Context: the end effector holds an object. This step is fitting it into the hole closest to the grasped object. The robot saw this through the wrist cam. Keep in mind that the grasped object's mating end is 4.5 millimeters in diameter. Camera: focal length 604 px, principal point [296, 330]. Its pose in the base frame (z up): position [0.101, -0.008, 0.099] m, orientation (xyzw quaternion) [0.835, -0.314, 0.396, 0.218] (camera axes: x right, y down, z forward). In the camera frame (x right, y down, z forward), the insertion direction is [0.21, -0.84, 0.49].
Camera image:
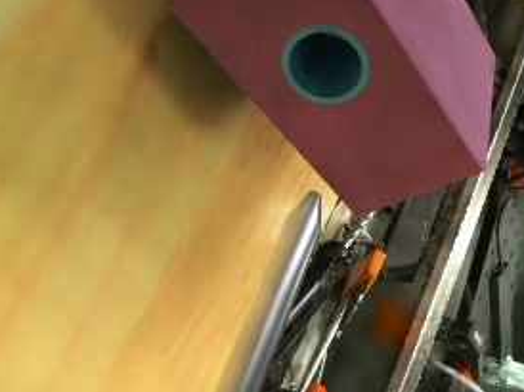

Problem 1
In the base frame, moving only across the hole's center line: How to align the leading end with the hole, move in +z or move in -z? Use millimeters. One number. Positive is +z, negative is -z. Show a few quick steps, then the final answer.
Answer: Move right ≈ -3.1 mm, along [0.31, -0.56, 0.77]
Move away from the camera ≈ -0.9 mm, along [0.05, -0.79, -0.61]
z: -3.1 × 0.77 + -0.9 × -0.61 = -1.8 mm
Answer: -1.8
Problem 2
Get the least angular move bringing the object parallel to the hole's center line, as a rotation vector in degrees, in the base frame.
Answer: [-3, 11, -4]
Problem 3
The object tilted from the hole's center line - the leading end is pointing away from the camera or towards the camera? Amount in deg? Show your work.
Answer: Leading end at [315, 194]
20 mm back along its center line: [251, 350]
If it were straight, that would be at [274, 344]
The difference has a component of 16.1 px away from the camera
At about 4.52 px/mm, that's 16.1 / 4.52 = 3.6 mm
Its back end leans asin(3.6 / 20) = 10° that way, so its leading end points towards the camera
Answer: towards, 10 deg
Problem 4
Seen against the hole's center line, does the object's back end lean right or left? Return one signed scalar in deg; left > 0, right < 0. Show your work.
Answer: Leading end at [315, 194]
20 mm back along its center line: [251, 350]
If it were straight, that would be at [274, 344]
The difference has a component of 20.4 px left
At about 9.92 px/mm, that's 20.4 / 9.92 = 2.1 mm
Its back end leans asin(2.1 / 20) = 6° that way, so its leading end points right
Answer: +6
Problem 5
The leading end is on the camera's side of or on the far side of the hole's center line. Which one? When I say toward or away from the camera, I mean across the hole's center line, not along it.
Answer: far side
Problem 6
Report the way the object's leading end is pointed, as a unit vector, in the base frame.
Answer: [0.95, 0.30, -0.03]
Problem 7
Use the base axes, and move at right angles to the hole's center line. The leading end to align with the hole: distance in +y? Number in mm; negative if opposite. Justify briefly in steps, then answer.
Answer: Move right ≈ -3.1 mm, along [0.31, -0.56, 0.77]
Move away from the camera ≈ -0.9 mm, along [0.05, -0.79, -0.61]
y: -3.1 × -0.56 + -0.9 × -0.79 = 2.4 mm
Answer: +2.4
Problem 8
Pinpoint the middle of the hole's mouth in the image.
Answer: [325, 66]
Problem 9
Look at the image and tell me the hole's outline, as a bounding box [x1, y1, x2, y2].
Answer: [288, 32, 362, 98]
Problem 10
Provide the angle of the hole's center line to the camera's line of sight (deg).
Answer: 37 deg
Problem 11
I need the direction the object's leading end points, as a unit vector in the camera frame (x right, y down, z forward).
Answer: [0.34, -0.88, 0.33]
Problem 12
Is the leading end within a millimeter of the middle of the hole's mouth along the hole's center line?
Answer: no
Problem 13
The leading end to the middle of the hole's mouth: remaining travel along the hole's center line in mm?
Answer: 20.6 mm
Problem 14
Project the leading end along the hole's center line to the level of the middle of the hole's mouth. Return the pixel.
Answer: [346, 79]
